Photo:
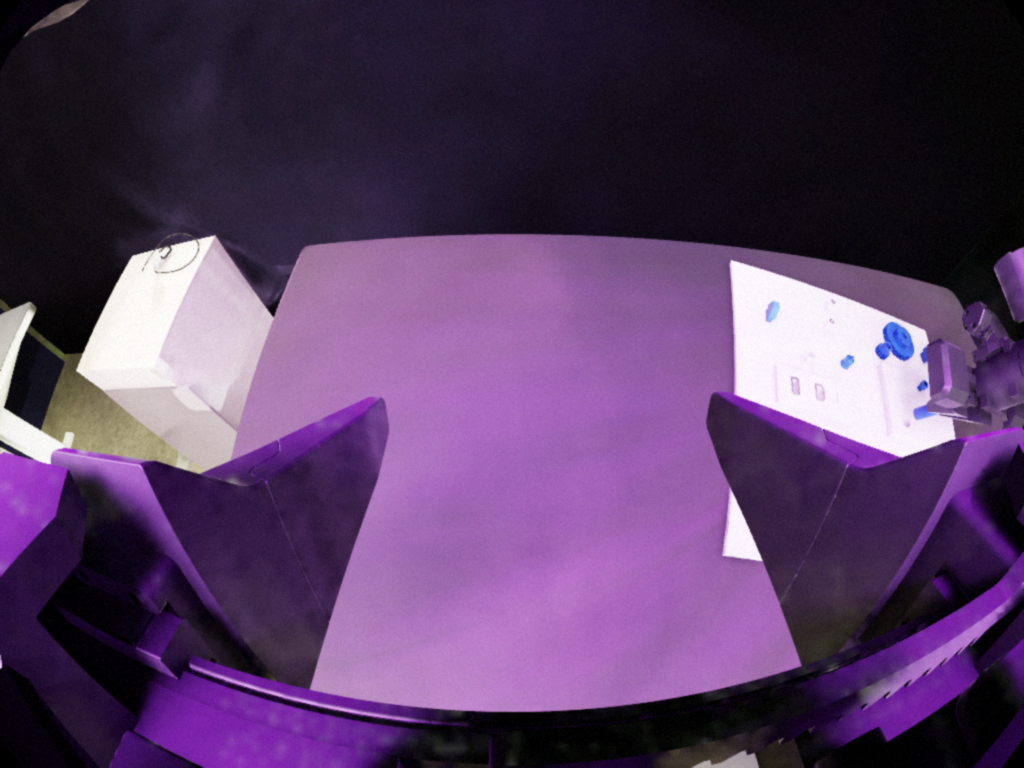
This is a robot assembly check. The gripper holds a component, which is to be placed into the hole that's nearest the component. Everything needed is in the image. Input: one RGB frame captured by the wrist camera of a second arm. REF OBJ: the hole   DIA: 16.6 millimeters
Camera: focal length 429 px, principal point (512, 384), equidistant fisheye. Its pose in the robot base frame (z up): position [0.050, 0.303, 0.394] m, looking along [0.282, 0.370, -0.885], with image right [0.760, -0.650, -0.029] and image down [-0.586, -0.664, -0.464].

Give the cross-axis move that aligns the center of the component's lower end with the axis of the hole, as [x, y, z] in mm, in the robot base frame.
[1.9, -0.7, 0.0]

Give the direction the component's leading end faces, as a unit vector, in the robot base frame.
[0.19, 0.15, -0.97]

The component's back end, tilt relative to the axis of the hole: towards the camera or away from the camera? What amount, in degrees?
Towards, 6°

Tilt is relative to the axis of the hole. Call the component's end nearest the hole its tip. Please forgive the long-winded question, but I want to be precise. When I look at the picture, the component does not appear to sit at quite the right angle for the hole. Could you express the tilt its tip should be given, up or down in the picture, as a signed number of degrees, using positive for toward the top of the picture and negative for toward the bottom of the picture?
-12°

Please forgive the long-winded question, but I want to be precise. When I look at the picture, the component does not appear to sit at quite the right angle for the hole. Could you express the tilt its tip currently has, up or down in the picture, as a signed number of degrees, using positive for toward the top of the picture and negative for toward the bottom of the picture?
+12°

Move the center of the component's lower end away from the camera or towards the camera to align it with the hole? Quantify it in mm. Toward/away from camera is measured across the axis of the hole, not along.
Unclear from this view: probably between 2 mm towards and 9 mm away. I'd look again from closer, or from another side.

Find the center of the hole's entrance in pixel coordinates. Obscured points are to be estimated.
(906, 420)

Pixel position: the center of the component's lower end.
(916, 414)

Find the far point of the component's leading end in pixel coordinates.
(919, 412)

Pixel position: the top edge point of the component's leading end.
(914, 408)

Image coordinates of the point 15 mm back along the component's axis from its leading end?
(924, 411)

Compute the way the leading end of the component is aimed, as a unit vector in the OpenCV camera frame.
[0.07, 0.24, 0.97]

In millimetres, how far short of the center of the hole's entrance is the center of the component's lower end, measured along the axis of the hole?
22 mm

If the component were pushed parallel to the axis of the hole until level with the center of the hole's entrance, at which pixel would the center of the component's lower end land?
(905, 421)

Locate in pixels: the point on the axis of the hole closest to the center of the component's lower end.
(917, 413)
